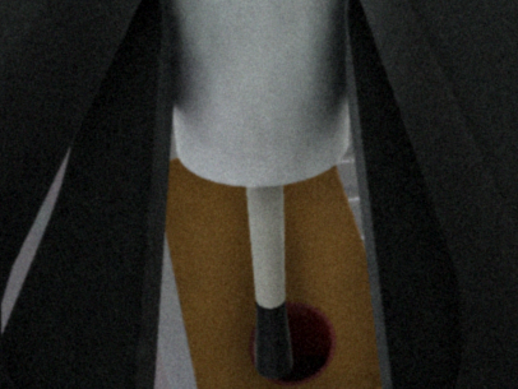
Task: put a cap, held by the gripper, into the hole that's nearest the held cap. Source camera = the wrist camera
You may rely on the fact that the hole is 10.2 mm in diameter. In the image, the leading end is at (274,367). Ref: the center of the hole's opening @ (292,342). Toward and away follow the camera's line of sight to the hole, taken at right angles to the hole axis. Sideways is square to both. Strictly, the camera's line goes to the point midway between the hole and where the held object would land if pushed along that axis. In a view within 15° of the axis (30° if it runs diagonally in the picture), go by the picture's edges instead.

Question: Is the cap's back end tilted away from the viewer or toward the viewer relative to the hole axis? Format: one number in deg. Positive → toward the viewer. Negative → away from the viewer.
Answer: -23
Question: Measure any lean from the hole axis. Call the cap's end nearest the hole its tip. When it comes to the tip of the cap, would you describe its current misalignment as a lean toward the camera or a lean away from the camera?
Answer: Toward
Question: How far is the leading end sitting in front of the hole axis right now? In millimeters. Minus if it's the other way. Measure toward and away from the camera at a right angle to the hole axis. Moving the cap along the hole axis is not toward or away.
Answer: +4.6
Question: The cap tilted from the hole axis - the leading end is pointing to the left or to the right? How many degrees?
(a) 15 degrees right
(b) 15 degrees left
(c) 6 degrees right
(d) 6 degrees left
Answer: b
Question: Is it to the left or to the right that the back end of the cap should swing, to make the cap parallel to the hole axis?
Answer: Left
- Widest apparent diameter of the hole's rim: 80 px
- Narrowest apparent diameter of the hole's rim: 74 px
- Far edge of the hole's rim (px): (278,309)
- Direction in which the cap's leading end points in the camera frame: [0.04, 0.91, 0.42]
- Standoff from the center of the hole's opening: 5.6 mm
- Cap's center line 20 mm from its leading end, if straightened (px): (241,292)
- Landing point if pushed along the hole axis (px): (281,384)
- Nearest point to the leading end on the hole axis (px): (285,324)
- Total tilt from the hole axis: 27 degrees
